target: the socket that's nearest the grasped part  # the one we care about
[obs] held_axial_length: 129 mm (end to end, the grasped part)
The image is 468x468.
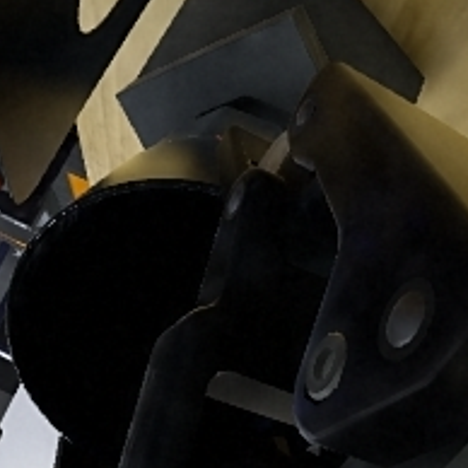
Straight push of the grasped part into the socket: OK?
Not yet. Swing the grasped part's rear end 10° to the left and 9° toward the bottom of the picture, pivoting on its leading end. Move the grasped part 4 mm to the right and 1 mm toward the bottom of the picture. Then slide it straight in.
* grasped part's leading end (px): x=230, y=176
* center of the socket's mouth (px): x=251, y=164
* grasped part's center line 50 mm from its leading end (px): x=215, y=222
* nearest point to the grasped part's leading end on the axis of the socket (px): x=241, y=181
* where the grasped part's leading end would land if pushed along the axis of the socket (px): x=240, y=160
